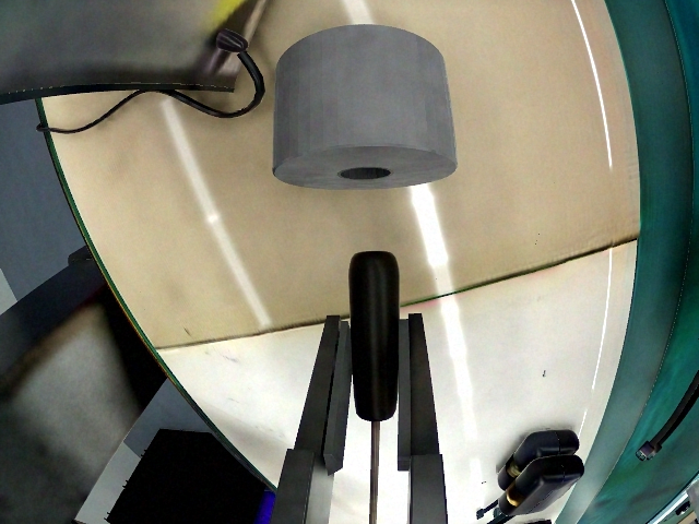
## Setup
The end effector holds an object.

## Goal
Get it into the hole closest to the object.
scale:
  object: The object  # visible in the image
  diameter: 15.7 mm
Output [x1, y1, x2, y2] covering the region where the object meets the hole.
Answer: [200, 140, 520, 460]
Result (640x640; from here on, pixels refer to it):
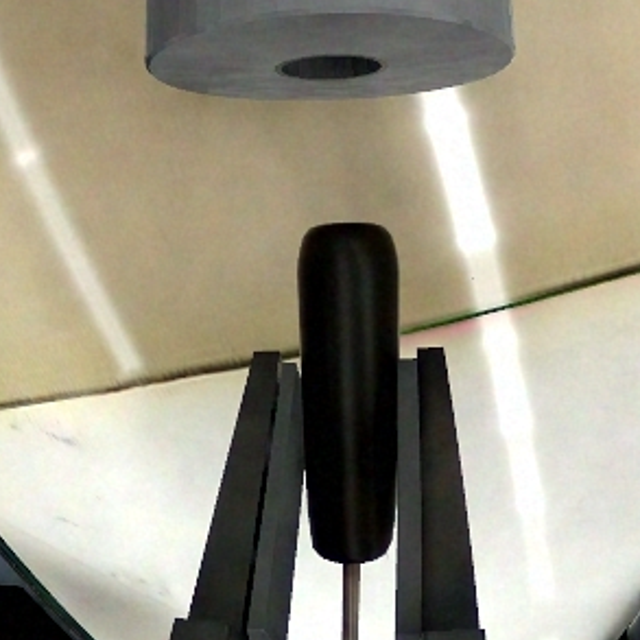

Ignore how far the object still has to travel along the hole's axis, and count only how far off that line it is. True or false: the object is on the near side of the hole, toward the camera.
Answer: True

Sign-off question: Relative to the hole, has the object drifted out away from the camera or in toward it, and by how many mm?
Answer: In toward the camera, 5.3 mm

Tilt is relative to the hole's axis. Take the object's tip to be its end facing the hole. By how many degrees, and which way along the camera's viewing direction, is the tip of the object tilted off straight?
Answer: 5° away from the camera

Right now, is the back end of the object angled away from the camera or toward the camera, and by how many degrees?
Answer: Toward the camera, 5 degrees

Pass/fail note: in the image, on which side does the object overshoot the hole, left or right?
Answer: Right

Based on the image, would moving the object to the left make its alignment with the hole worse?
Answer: No

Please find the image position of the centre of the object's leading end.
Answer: [346, 224]

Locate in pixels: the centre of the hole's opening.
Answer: [331, 68]

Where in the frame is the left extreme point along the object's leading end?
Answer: [303, 225]

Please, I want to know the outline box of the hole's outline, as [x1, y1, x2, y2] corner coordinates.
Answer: [281, 56, 382, 78]

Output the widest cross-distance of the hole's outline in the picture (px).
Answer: 101 px

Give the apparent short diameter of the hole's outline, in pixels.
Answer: 23 px

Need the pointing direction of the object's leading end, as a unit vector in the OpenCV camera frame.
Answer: [-0.02, -1.00, 0.04]

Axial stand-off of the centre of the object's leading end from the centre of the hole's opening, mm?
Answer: 25.7 mm

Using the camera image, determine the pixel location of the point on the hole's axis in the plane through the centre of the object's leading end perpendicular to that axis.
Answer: [336, 224]

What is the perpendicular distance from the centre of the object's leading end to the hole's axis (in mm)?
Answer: 5.5 mm
